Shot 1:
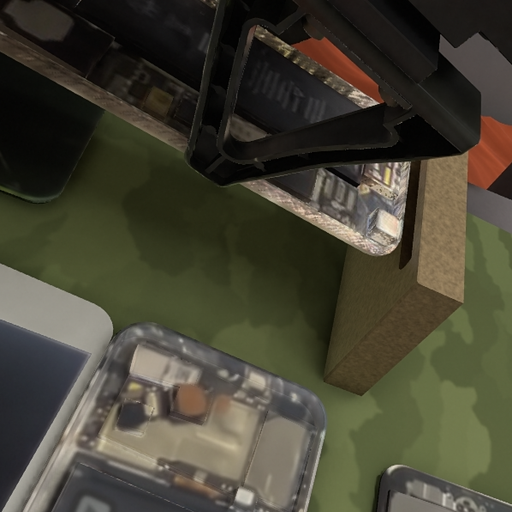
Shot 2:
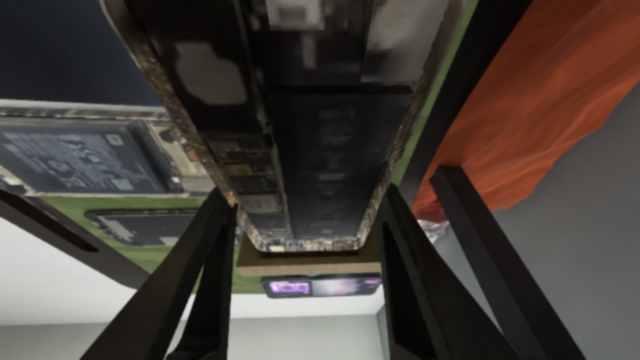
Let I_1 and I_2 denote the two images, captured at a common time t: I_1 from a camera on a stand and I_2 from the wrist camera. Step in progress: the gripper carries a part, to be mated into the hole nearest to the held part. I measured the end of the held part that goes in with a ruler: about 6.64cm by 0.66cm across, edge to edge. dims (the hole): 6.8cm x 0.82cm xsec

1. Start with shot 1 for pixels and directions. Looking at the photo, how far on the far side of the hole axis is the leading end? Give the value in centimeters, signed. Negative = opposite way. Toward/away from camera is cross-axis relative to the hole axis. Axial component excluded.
0.1

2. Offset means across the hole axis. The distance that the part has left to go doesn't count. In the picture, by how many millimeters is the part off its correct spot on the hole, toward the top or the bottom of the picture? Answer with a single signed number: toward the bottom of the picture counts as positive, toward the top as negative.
+1 mm

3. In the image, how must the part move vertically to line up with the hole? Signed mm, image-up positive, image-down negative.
+1 mm

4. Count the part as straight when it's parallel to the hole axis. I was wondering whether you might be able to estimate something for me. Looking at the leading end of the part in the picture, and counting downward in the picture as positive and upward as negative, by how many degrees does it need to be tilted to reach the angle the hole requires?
-5°

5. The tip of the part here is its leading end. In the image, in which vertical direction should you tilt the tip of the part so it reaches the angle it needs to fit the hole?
Up

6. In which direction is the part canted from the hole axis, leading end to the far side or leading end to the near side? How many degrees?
4° to the far side

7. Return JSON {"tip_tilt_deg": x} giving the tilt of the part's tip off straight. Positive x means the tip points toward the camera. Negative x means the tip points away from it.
{"tip_tilt_deg": -4}
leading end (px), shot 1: [404, 192]
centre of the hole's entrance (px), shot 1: [412, 191]
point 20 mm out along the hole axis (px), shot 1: [360, 166]
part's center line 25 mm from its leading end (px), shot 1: [342, 154]
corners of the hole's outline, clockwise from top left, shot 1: [425, 122], [411, 259], [398, 273], [413, 137]
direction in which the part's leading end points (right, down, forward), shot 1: [0.82, 0.44, 0.36]
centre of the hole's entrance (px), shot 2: [310, 251]
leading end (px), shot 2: [310, 247]
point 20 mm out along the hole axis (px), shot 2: [309, 235]
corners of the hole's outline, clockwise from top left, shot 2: [259, 246], [361, 243], [363, 255], [257, 258]
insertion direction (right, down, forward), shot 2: [0.00, 0.68, 0.73]
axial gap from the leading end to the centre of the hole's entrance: 0.2 cm
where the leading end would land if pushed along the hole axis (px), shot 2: [310, 248]
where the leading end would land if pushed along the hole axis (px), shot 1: [410, 195]
